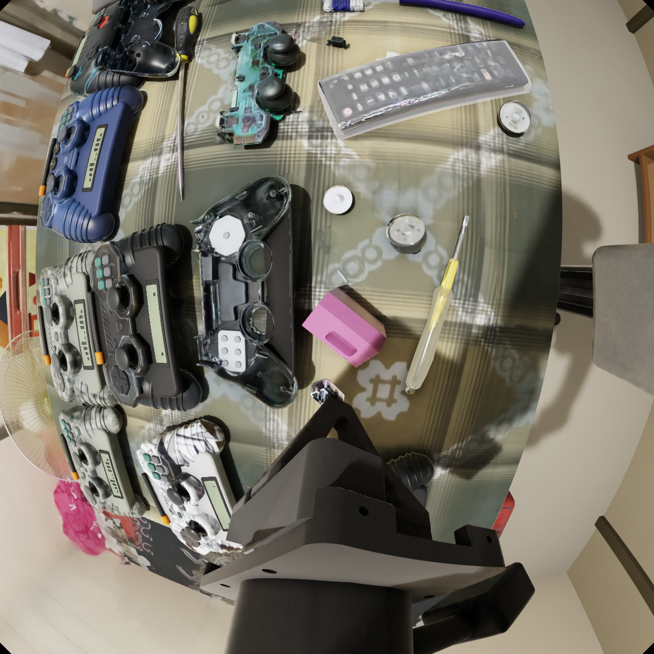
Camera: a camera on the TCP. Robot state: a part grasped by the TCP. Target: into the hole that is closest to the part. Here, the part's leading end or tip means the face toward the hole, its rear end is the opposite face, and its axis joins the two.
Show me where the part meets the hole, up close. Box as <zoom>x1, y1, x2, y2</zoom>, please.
<zoom>290, 300, 420, 430</zoom>
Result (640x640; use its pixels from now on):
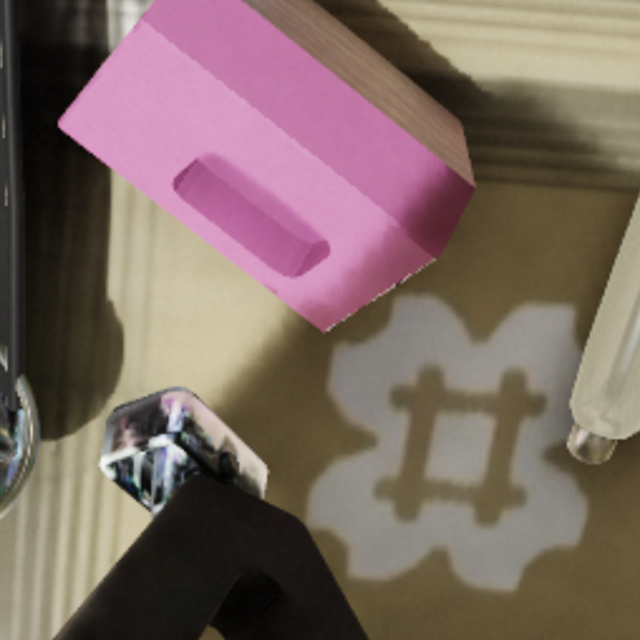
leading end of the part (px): (188, 440)
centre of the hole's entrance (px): (251, 216)
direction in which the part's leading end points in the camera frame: [0.03, -0.67, 0.74]
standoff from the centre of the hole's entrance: 31 mm
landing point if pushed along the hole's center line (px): (308, 243)
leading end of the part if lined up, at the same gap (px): (127, 409)
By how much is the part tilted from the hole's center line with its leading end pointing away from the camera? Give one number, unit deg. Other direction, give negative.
15
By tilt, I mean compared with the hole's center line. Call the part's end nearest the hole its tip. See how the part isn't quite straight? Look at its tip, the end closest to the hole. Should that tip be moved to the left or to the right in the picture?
Right
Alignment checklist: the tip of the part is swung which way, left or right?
left
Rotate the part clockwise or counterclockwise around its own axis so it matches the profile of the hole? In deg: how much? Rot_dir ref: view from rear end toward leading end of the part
counterclockwise, 27°
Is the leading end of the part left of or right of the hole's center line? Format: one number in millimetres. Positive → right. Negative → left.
8
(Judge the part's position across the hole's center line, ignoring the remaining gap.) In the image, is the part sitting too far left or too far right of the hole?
Right
